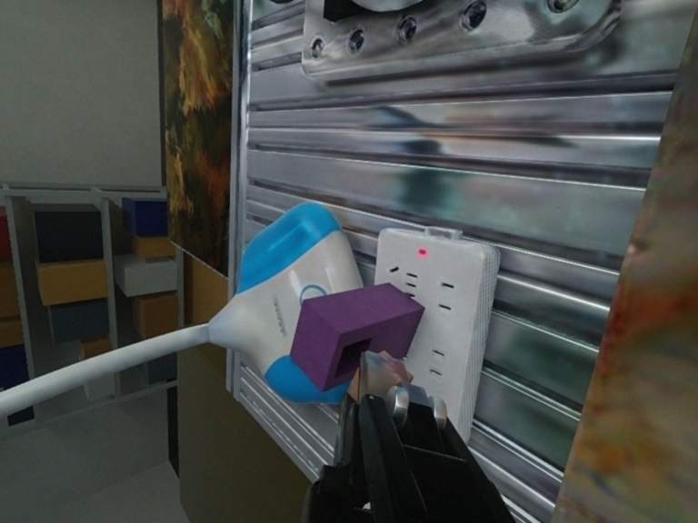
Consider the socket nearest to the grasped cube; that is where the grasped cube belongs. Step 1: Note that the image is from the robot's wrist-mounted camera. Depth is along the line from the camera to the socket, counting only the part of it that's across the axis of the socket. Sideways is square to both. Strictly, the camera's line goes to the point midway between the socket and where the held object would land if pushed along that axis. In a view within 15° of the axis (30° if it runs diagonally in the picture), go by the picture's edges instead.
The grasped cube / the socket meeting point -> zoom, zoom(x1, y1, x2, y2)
zoom(300, 310, 400, 410)
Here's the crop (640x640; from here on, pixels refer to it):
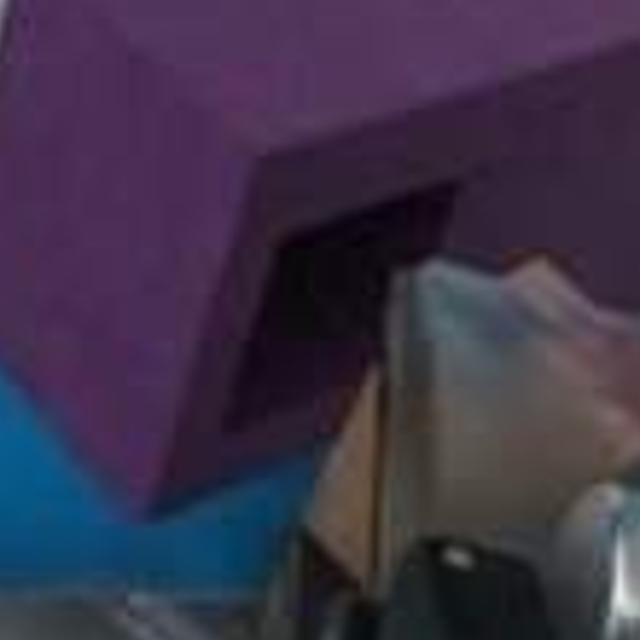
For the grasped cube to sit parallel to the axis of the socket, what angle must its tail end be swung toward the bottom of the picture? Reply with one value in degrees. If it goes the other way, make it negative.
0
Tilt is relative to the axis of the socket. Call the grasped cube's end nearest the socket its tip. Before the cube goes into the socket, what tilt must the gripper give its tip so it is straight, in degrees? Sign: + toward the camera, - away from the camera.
-8°
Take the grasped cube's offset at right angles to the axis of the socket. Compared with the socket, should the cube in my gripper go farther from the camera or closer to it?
It should go farther from the camera.
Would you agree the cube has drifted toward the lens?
Yes
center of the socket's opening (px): x=342, y=304
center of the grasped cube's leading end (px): x=422, y=386
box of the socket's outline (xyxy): [215, 173, 464, 440]
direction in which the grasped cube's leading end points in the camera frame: [-0.68, -0.53, 0.51]
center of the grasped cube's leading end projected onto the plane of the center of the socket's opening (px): x=318, y=287
